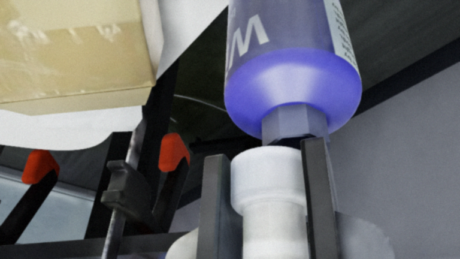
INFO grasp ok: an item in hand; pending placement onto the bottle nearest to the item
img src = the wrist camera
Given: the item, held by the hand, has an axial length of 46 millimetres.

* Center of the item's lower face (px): [271, 165]
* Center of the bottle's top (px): [296, 152]
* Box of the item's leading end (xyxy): [230, 145, 314, 182]
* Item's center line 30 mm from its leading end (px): [275, 255]
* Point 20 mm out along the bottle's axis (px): [301, 209]
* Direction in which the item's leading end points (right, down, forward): [0.03, -0.84, 0.54]
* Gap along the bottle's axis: 2.3 mm
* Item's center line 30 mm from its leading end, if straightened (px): [275, 255]
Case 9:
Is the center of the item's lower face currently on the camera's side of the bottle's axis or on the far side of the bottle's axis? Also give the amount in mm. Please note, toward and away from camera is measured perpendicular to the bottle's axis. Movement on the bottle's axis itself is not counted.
Far side, 4.3 mm
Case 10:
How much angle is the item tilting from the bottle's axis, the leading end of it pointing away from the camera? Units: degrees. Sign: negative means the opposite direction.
-2
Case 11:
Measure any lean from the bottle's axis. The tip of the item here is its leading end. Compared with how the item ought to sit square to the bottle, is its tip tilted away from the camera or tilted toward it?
Toward it
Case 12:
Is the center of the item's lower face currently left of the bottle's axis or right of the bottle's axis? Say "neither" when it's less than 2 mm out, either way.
Left
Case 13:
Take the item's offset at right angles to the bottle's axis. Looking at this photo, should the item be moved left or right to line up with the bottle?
It should be moved right.
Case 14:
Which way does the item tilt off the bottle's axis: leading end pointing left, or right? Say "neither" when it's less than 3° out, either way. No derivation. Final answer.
neither
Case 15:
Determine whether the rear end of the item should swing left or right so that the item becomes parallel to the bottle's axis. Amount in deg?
0°
